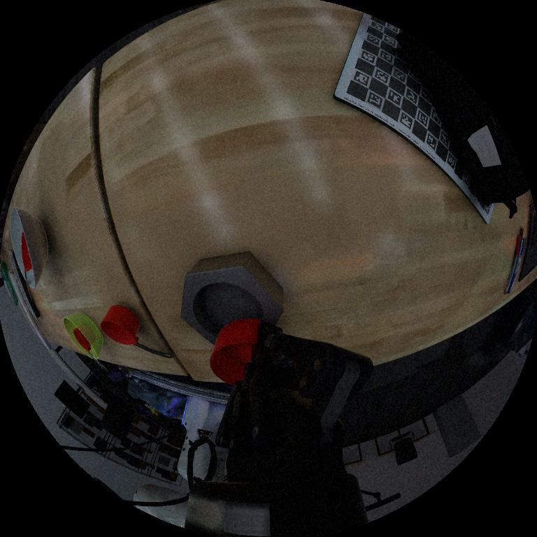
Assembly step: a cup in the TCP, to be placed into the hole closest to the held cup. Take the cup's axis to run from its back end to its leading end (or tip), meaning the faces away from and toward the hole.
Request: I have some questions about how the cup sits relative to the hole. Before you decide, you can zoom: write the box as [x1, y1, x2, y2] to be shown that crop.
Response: [150, 260, 350, 460]
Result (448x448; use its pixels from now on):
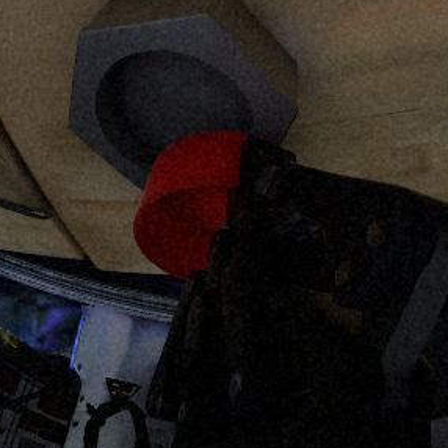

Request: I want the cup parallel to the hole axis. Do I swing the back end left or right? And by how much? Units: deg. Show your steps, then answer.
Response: Leading end at x=226, y=185
20 mm back along its center line: x=223, y=217
If it were straight, that would be at x=220, y=218
The difference has a component of 3.2 px right
At about 2.31 px/mm, that's 3.2 / 2.31 = 1.4 mm
Its back end leans asin(1.4 / 20) = 4° that way, so its leading end points left
=> 4° left

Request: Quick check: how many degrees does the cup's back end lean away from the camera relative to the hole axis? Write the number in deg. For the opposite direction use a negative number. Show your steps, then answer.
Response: Leading end at x=226, y=185
20 mm back along its center line: x=223, y=217
If it were straight, that would be at x=220, y=218
The difference has a component of 1.2 px closer to the camera
At about 1.38 px/mm, that's 1.2 / 1.38 = 0.9 mm
Its back end leans asin(0.9 / 20) = 3° that way, so its leading end points farther from the camera
=> -3

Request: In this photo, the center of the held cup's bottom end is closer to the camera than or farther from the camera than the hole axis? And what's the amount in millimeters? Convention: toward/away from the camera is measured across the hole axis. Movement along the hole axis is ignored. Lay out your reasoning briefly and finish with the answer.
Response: Leading end at x=226, y=185, hole at x=171, y=123
Gap along the axis ≈ 4.2 mm
Pushed straight in, it lands at x=227, y=179
Its miss has a component of 39.7 px farther from the camera
Scale that way ≈ 1.55 px/mm
Offset = 39.7 / 1.55 = 25.6 mm
=> 25.6 mm farther

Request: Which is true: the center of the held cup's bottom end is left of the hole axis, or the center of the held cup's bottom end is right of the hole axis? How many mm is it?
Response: 30.9 mm right

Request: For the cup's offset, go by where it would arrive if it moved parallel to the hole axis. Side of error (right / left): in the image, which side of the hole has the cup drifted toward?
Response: Right
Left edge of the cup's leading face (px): x=153, y=169
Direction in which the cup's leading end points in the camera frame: [-0.02, -0.39, 0.92]
